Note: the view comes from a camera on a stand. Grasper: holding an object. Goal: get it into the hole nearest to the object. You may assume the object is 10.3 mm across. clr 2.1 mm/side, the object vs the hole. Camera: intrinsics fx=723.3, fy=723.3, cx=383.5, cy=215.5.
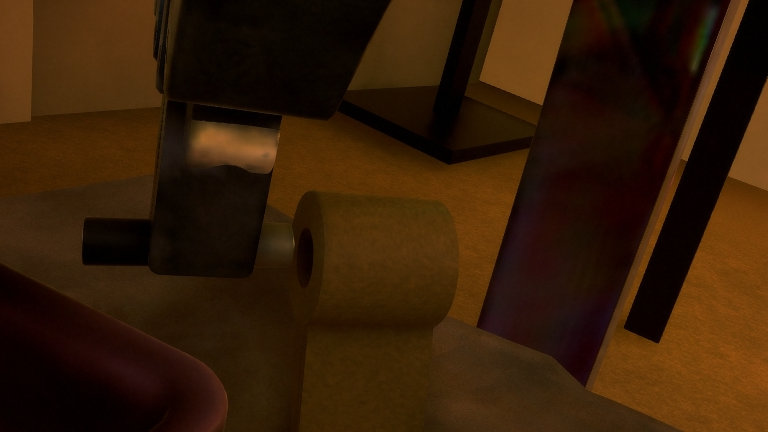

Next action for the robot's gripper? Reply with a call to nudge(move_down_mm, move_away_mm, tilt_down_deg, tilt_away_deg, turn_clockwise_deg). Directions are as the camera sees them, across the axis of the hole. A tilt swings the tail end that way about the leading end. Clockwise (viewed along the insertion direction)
nudge(2.7, 3.5, -1, -1, 0)
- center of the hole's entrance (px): [304, 257]
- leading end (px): [293, 245]
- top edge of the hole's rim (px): [306, 227]
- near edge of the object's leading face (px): [298, 245]
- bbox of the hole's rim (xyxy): [296, 227, 313, 288]
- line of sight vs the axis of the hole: 75°
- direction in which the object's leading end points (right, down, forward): [0.93, 0.04, 0.35]
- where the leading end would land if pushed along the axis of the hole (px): [309, 246]
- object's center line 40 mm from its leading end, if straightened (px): [105, 236]
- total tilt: 2°
